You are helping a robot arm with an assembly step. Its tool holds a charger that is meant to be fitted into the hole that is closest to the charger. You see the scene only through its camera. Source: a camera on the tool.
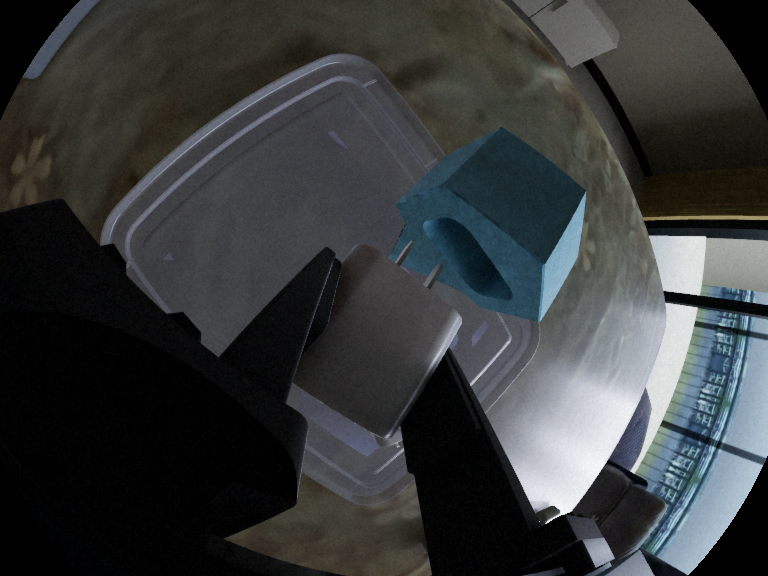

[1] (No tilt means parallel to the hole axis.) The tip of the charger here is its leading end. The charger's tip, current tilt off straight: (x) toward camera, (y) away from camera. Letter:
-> y

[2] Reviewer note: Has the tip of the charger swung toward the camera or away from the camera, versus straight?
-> The tip has swung 7° away from the camera.

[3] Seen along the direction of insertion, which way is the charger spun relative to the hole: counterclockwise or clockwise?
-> It's spun counterclockwise.

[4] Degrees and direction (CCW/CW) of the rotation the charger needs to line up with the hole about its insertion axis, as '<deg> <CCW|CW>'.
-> 13 CW

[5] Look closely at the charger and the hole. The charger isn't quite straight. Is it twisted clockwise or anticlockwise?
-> anticlockwise

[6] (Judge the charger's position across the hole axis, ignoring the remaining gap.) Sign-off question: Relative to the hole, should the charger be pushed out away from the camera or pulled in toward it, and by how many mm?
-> Out away from the camera, 10.5 mm

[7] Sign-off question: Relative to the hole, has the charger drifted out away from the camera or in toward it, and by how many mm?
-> In toward the camera, 10.5 mm

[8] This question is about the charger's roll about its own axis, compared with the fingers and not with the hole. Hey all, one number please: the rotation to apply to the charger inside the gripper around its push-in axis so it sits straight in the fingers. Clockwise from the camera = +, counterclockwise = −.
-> 10°

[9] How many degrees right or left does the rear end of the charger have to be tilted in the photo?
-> 8° left.

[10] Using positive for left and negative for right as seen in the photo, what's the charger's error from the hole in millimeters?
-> +13.5 mm

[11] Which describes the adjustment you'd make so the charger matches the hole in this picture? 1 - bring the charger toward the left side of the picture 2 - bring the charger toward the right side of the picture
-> 2

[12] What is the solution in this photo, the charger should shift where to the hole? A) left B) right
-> B
